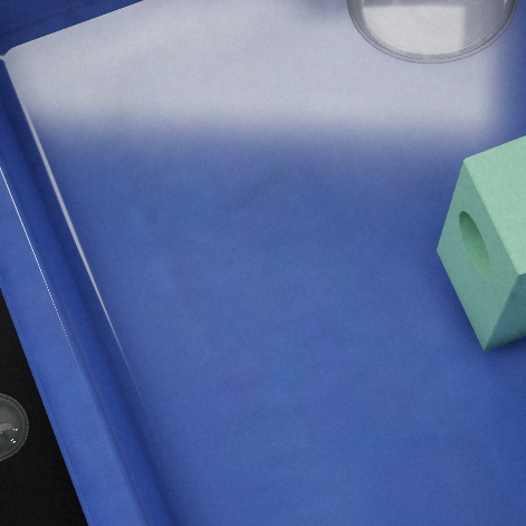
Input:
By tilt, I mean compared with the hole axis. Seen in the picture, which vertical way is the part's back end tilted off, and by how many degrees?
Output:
Down, 3.0°
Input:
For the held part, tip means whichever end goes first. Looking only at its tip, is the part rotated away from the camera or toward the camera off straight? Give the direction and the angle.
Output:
Toward the camera, 16.5°
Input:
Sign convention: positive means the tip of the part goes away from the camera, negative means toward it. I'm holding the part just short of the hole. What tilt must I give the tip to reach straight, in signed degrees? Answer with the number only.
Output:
16.5
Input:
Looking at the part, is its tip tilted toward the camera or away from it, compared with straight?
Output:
toward
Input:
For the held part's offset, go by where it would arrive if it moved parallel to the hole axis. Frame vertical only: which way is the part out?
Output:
Toward the top
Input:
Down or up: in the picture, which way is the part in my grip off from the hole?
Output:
up
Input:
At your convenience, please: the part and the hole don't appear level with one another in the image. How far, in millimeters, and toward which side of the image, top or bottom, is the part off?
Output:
Toward the top, 1.9 mm
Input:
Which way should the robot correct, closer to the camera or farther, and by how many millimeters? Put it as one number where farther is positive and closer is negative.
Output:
+12.2 mm
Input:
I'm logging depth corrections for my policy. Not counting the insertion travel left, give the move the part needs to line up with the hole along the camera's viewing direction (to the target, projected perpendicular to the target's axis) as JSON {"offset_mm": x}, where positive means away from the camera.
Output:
{"offset_mm": 12.2}
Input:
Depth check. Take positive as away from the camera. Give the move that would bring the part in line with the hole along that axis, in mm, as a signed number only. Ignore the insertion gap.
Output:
+12.2
